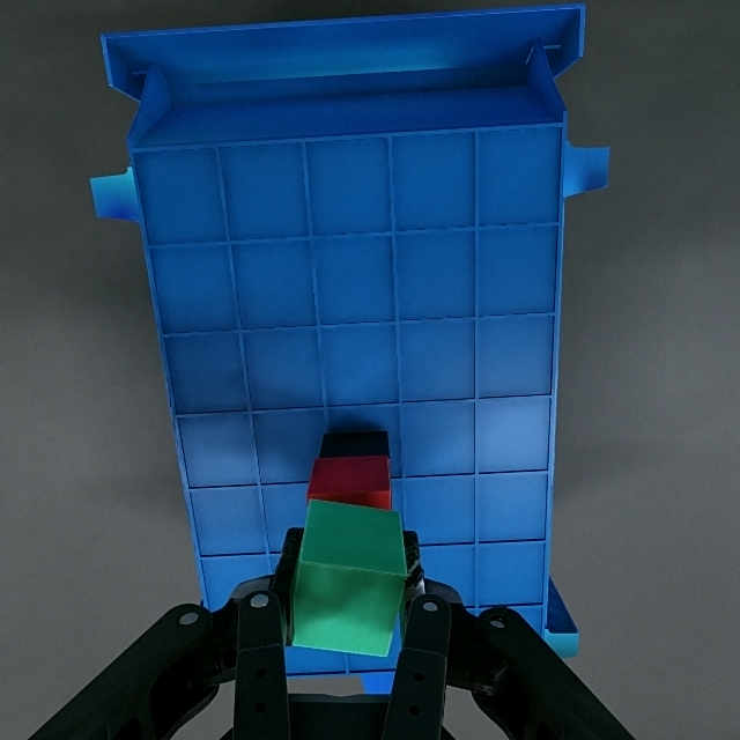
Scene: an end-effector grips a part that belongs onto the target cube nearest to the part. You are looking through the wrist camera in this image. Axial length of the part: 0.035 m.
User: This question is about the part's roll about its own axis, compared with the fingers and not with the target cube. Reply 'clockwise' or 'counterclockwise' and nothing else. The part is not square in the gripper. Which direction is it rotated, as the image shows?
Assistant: clockwise

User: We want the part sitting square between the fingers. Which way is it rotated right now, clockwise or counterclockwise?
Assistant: Right now it's rotated clockwise, by 10°.

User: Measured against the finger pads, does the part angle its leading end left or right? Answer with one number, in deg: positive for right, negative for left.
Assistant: -1

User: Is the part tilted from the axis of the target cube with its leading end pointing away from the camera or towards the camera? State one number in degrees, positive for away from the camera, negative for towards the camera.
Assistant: -4

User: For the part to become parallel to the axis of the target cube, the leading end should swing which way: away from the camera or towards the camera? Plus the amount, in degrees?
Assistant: 4° away

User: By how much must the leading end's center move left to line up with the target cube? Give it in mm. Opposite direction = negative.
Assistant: -0.8

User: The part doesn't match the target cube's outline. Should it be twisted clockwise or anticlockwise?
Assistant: anticlockwise

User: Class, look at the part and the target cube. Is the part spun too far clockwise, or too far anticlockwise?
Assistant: clockwise

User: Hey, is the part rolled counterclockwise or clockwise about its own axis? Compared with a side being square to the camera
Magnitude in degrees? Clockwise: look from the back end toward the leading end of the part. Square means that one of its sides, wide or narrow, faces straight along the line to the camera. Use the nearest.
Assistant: 7° clockwise

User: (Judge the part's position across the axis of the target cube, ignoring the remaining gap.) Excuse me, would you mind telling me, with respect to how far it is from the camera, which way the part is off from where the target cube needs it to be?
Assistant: Too near the camera

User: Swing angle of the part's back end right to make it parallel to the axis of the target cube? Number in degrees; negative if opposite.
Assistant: -1
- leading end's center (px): [347, 542]
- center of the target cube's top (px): [350, 529]
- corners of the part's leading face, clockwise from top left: [309, 497], [400, 511], [383, 583], [297, 571]
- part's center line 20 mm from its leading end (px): [346, 578]
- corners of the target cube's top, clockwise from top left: [305, 494], [390, 490], [394, 564], [312, 567]
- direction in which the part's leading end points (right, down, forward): [-0.01, -0.33, 0.94]
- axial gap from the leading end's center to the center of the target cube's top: 15.3 mm
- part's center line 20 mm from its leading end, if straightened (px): [345, 575]
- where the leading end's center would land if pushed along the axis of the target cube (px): [349, 520]
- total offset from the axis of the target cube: 4.4 mm
